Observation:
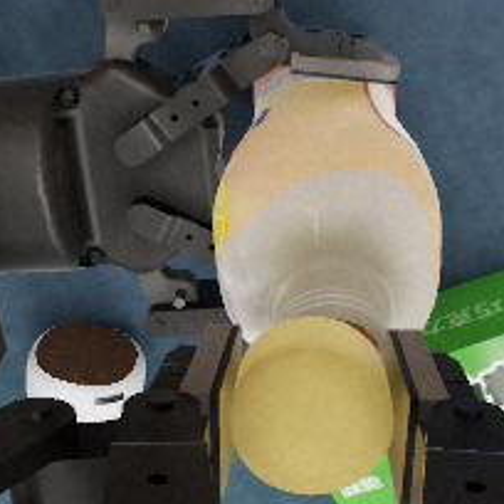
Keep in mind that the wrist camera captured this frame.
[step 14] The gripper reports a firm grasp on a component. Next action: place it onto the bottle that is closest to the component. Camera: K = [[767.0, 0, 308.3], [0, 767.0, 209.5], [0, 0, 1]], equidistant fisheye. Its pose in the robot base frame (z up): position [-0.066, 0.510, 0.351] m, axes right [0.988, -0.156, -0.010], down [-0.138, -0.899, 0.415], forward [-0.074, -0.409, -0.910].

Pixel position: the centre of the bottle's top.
(330, 364)

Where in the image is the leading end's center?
(311, 387)

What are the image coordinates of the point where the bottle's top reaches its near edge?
(330, 312)

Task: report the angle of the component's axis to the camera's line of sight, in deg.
23

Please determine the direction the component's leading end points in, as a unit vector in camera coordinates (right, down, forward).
[0.00, -0.18, 0.98]

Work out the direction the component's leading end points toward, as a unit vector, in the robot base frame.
[-0.04, -0.24, -0.97]

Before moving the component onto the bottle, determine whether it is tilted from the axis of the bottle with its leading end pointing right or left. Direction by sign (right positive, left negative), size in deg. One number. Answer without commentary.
-1

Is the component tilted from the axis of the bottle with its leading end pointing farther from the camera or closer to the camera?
Farther

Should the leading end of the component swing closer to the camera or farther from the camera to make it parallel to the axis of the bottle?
Closer

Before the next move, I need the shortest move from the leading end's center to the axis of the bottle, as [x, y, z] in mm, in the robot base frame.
[3.9, -0.2, 0.0]

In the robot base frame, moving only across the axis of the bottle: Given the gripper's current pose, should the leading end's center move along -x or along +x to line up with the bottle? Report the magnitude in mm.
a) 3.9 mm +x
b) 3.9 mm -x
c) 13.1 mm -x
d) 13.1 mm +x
a
